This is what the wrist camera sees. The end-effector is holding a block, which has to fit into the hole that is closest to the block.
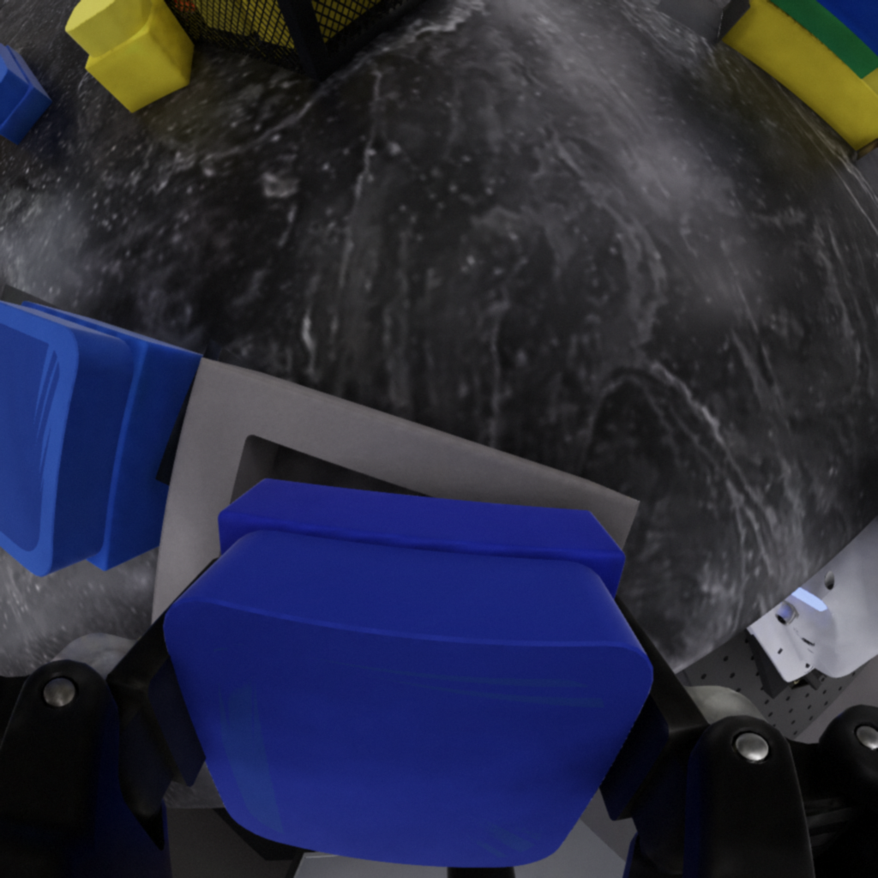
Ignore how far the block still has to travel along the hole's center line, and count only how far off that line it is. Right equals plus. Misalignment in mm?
15.4 mm
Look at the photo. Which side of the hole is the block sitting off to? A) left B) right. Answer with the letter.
B
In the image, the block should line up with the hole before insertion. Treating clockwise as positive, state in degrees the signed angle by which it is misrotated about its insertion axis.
-13°
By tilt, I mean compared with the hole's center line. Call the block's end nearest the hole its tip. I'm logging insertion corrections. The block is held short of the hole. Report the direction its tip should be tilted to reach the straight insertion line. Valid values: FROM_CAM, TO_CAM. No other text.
FROM_CAM
